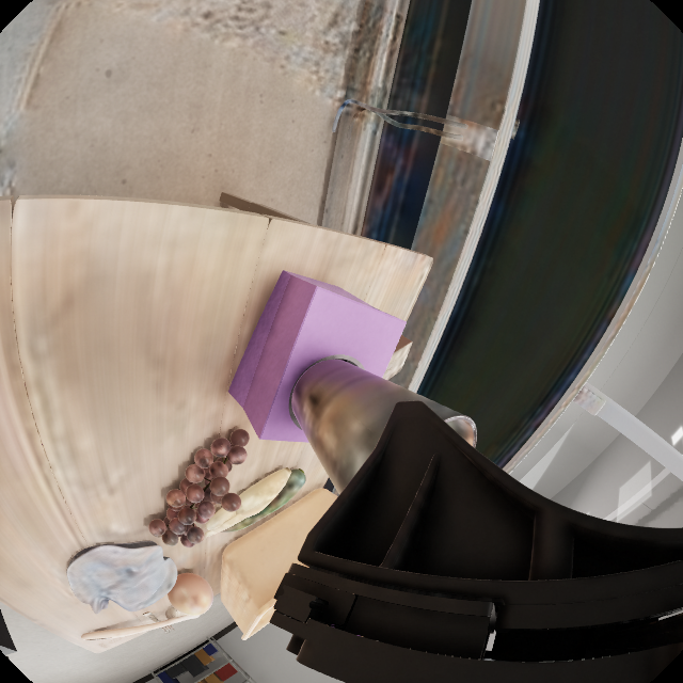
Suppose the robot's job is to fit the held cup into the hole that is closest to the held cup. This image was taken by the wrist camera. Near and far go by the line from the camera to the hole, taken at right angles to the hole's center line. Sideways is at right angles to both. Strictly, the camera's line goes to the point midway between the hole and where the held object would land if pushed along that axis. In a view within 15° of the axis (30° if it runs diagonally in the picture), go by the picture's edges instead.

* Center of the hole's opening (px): (330, 396)
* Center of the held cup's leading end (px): (324, 392)
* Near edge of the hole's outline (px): (307, 373)
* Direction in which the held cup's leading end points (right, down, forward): [-0.53, -0.34, 0.78]
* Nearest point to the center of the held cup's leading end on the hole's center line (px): (332, 398)
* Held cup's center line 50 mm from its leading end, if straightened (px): (366, 433)
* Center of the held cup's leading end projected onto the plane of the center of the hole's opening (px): (322, 390)
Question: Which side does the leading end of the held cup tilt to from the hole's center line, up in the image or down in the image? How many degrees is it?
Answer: Down, 1°
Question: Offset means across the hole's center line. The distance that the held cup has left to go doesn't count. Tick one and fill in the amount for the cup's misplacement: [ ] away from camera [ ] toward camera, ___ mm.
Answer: Toward camera, 9.2 mm
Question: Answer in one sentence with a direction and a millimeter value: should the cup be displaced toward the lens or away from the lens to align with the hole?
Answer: It should be displaced 9.2 mm away from the lens.
